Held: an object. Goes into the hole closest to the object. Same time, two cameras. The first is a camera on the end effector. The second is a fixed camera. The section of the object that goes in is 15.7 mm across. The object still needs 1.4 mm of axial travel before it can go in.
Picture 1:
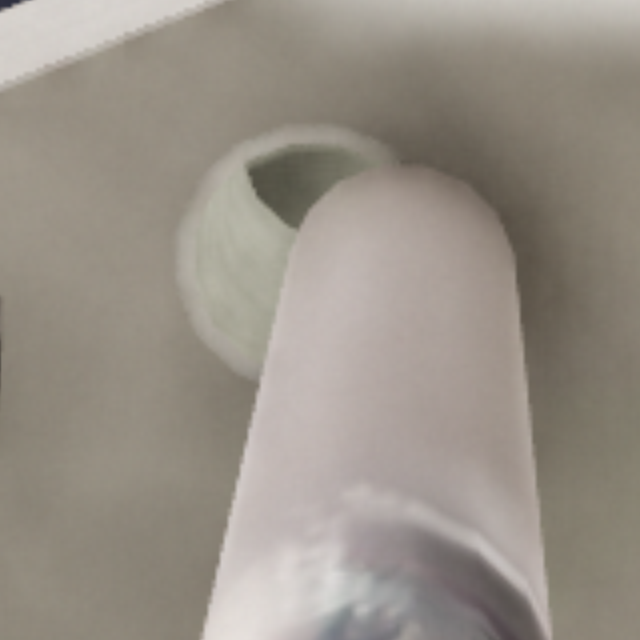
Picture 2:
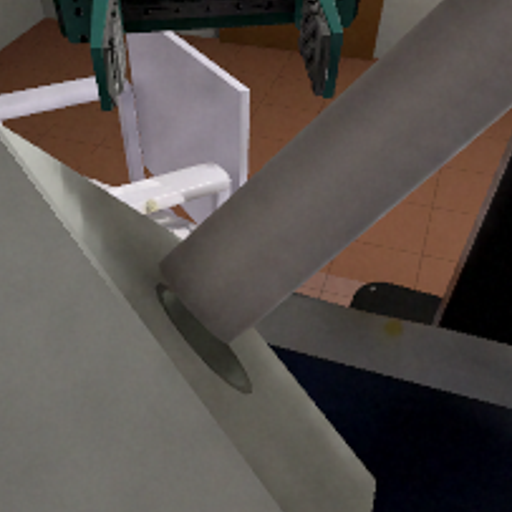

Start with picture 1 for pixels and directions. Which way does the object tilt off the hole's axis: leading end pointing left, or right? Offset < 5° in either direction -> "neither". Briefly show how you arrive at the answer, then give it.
Leading end at (401, 274)
50 mm back along its center line: (384, 542)
If it were straight, that would be at (376, 535)
The difference has a component of 9.9 px right
At about 19.59 px/mm, that's 9.9 / 19.59 = 0.5 mm
Its tail end leans asin(0.5 / 50) = 1° that way, so its leading end points left
Answer: neither
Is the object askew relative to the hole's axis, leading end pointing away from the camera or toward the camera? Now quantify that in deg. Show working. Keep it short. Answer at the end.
If it were straight, the object would be seen about 16° from end-on
It's seen about 16° from end-on
Its tail end leans 16 - 16 = 0°
Answer: 0°
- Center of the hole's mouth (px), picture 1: (313, 261)
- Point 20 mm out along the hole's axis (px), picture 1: (294, 344)
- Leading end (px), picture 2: (196, 302)
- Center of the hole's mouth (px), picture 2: (205, 337)
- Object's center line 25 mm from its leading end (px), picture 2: (332, 182)
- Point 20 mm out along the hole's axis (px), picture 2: (318, 240)
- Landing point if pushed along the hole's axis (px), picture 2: (188, 309)
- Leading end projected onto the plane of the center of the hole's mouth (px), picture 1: (402, 268)
